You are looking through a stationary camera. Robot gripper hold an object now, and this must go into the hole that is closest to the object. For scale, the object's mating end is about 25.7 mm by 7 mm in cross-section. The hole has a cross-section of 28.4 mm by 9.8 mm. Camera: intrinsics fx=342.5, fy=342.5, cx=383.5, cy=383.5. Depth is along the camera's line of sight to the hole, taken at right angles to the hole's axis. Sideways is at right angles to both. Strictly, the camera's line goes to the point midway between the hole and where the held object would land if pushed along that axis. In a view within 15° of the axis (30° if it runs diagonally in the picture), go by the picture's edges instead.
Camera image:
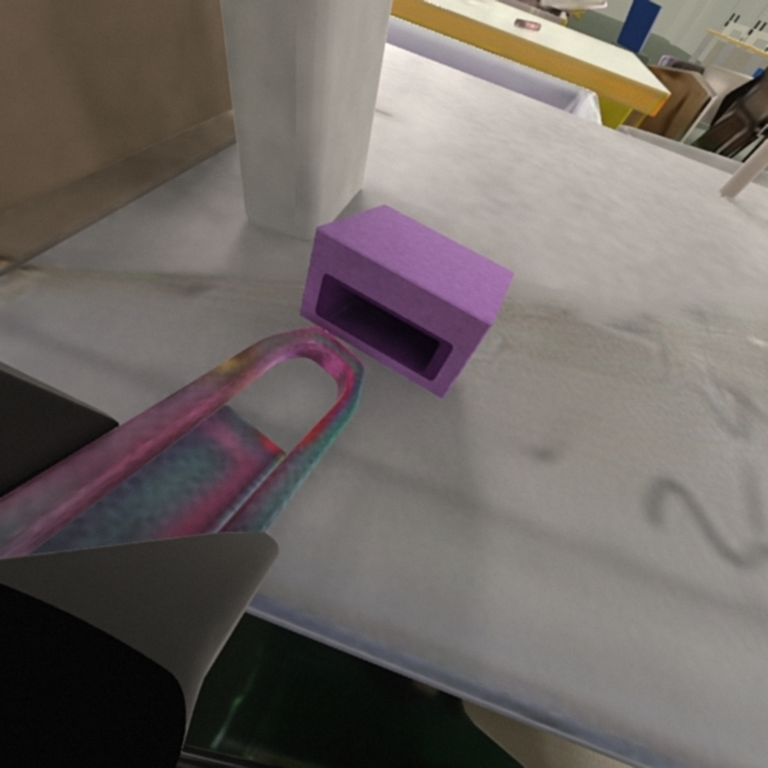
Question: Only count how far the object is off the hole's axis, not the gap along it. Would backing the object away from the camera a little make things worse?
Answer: Yes
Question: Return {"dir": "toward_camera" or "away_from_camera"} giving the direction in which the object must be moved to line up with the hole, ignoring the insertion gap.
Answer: {"dir": "toward_camera"}
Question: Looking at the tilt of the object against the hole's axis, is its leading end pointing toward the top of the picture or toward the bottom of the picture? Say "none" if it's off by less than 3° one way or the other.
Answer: none
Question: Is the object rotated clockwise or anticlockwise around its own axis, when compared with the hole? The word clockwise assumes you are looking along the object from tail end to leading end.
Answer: Clockwise
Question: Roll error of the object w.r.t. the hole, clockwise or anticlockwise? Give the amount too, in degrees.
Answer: Clockwise, 13°
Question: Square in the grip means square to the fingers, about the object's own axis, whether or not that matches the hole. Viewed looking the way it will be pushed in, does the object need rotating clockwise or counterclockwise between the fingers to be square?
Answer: counterclockwise
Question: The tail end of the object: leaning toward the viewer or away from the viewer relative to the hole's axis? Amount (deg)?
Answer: 0°
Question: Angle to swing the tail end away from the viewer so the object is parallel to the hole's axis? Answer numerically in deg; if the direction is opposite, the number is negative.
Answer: 0
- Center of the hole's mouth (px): [379, 328]
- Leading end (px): [338, 352]
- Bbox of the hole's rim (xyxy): [325, 281, 441, 373]
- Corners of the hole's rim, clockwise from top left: [333, 281], [441, 342], [423, 373], [325, 316]
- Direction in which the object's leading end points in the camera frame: [0.41, -0.53, 0.75]
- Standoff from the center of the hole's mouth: 1.1 mm
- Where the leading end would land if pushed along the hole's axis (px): [340, 350]
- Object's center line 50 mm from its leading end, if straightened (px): [170, 505]
